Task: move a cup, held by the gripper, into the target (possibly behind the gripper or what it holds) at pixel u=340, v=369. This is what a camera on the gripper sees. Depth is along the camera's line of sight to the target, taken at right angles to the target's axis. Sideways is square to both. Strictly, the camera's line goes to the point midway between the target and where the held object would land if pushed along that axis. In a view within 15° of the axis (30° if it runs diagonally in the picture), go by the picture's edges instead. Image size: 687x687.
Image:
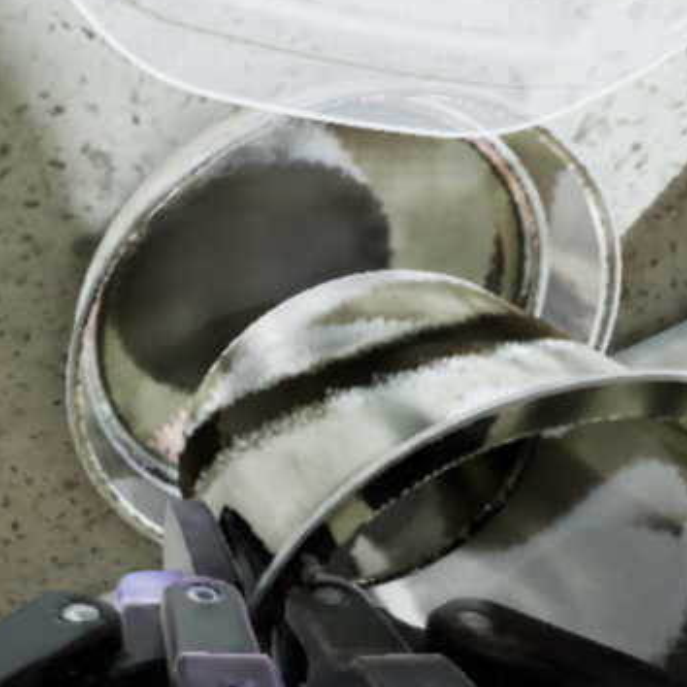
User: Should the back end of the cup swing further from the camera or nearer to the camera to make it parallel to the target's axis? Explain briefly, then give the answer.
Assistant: If it were straight, the cup would be seen about 44° from end-on
It's seen about 36° from end-on
Its back end leans 44 - 36 = 8° nearer to the camera, so its leading end points further from the camera
So: Further

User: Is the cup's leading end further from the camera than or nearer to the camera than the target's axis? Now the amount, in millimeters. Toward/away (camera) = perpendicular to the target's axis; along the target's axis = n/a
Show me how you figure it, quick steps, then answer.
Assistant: Leading end at [357, 441], target at [340, 369]
Gap along the axis ≈ 13.6 mm
Pushed straight in, it lands at [336, 409]
Its miss has a component of 31.4 px further from the camera
Scale that way ≈ 3.11 px/mm
Offset = 31.4 / 3.11 = 10.1 mm
So: Further, 10.1 mm

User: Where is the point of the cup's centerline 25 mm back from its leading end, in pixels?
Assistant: [403, 498]

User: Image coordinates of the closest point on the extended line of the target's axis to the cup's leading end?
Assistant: [363, 400]

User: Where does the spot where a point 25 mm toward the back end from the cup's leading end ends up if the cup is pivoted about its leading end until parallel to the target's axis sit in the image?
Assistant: [405, 510]
